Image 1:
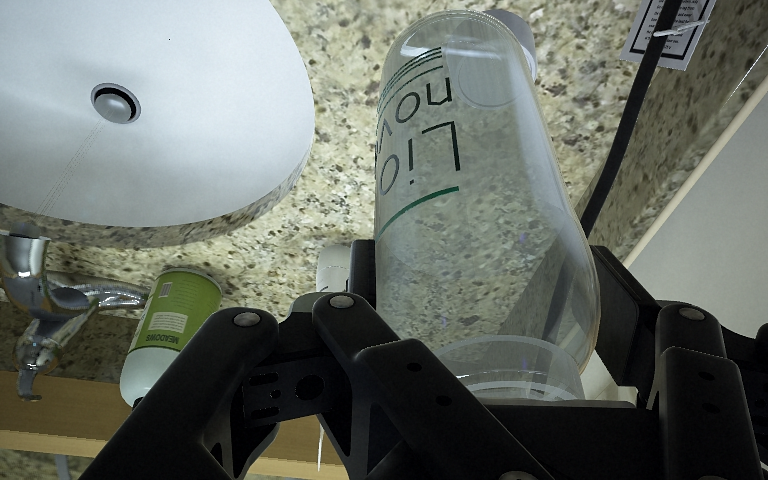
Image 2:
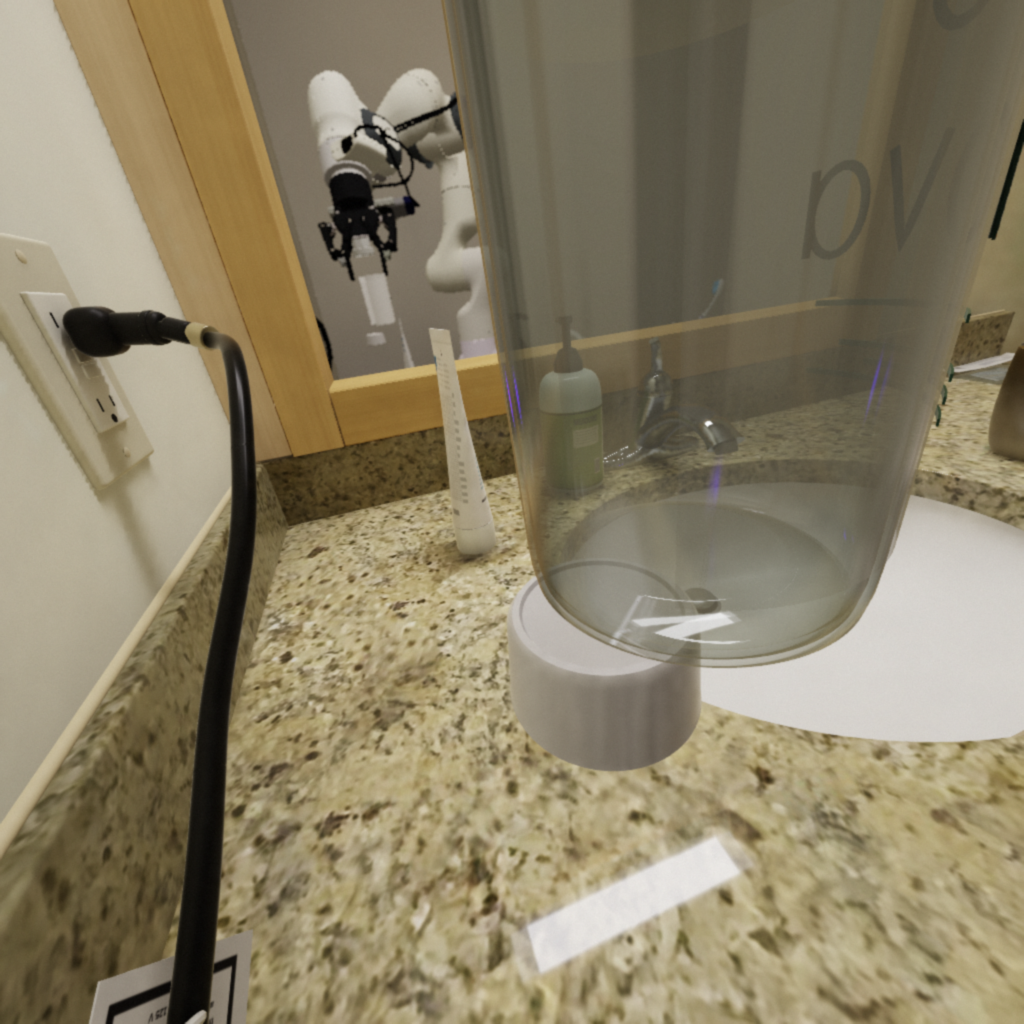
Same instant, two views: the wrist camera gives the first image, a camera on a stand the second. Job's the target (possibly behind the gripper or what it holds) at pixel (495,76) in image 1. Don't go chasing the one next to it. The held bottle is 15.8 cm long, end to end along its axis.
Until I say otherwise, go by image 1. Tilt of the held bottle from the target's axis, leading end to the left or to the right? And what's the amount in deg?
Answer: left, 1 deg
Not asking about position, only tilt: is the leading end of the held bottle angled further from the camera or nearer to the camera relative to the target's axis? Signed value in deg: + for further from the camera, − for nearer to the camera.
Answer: -1
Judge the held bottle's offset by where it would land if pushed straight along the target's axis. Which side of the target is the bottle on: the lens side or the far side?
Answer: the lens side
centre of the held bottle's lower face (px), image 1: (452, 73)
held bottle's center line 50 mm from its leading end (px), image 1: (463, 157)
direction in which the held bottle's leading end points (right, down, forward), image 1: [0.00, -0.74, 0.67]
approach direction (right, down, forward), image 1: [0.02, -0.73, 0.68]
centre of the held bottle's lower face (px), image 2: (682, 561)
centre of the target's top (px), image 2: (598, 606)
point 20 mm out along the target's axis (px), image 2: (595, 507)
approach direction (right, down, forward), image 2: [0.12, 0.88, 0.45]
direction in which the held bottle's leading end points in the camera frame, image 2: [0.14, 0.89, 0.44]
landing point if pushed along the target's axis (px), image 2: (681, 577)
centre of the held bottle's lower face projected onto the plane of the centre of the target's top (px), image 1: (451, 68)
